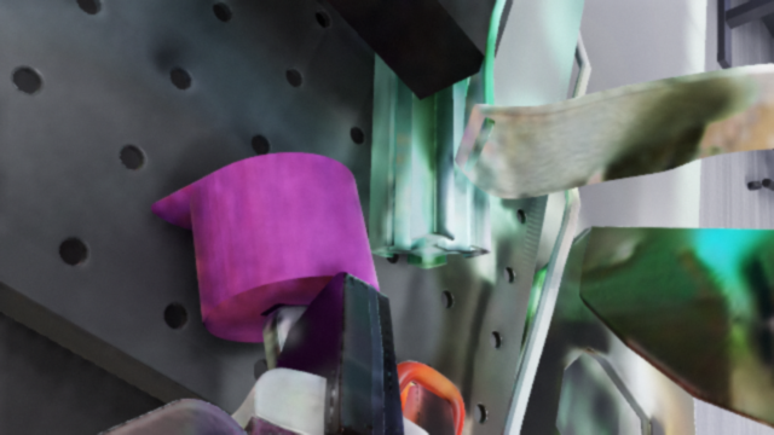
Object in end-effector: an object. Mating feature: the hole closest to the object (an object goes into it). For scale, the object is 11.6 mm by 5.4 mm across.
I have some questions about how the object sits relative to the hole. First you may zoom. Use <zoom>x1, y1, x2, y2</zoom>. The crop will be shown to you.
<zoom>230, 230, 380, 380</zoom>
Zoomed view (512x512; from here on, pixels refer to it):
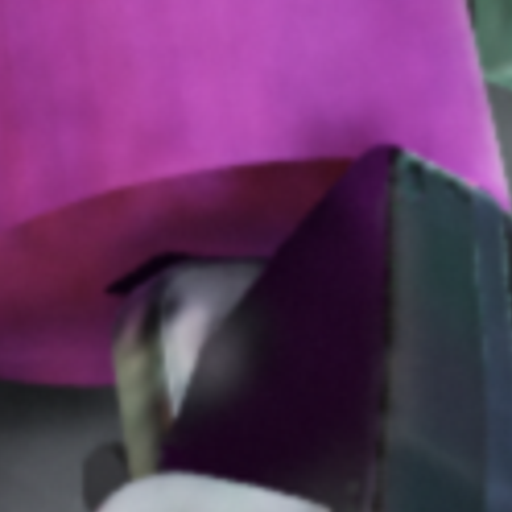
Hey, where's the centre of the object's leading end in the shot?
[209, 266]
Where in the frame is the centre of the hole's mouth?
[217, 281]
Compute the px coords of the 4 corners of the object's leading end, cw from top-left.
[110, 283], [154, 254], [308, 250], [261, 277]
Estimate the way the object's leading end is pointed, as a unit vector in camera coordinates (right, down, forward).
[-0.20, -0.92, 0.33]
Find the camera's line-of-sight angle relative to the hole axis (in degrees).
70 degrees
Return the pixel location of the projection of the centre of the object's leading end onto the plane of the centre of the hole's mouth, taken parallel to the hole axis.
[206, 247]
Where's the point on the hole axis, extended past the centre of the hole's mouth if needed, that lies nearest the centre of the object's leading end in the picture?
[220, 300]
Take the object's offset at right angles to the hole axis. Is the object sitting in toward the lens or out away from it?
in
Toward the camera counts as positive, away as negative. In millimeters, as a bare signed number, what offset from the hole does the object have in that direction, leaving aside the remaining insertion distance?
6.0
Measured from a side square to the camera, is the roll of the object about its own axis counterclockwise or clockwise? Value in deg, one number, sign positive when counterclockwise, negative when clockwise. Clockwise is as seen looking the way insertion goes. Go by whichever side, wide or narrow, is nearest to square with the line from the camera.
-31
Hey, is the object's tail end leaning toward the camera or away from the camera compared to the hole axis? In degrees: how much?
Away, 6 degrees
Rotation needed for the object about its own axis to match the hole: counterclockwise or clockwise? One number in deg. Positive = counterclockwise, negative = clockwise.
-10
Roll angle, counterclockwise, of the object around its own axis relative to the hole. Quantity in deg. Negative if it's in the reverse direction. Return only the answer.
10
